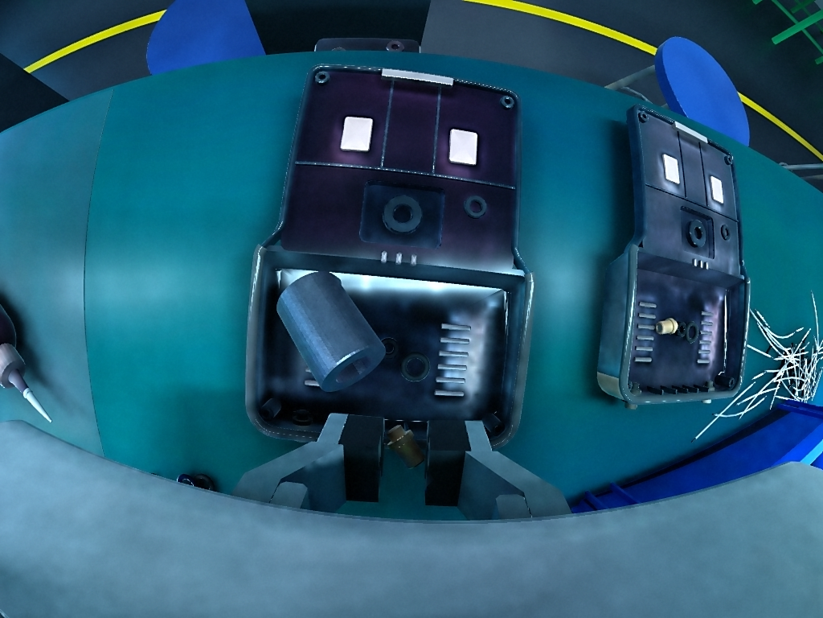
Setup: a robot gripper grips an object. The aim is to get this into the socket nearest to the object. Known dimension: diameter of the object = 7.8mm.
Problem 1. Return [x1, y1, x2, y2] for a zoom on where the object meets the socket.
[320, 340, 480, 500]
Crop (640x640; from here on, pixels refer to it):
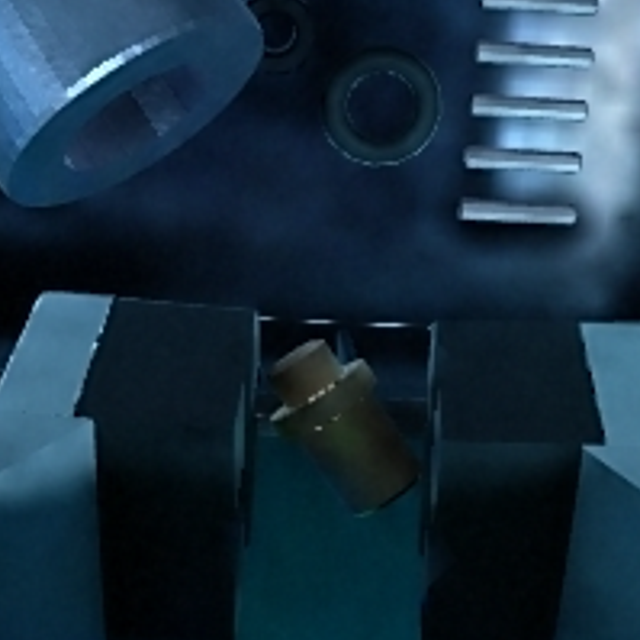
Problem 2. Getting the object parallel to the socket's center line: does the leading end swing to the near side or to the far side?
far side
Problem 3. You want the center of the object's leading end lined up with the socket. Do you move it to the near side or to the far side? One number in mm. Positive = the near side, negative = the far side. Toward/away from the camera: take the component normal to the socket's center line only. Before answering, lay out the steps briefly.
Leading end at (291, 354), socket at (138, 118)
Gap along the axis ≈ 19.8 mm
Pushed straight in, it lands at (138, 127)
Its miss has a component of 7.7 px to the far side
Scale that way ≈ 4.59 px/mm
Offset = 7.7 / 4.59 = 1.7 mm
Answer: +1.7
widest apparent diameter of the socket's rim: 171 px
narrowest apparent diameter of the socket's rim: 57 px
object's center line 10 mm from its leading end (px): (372, 472)
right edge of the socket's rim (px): (210, 70)
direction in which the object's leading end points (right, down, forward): [-0.55, -0.82, 0.15]
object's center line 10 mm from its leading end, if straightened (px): (376, 472)
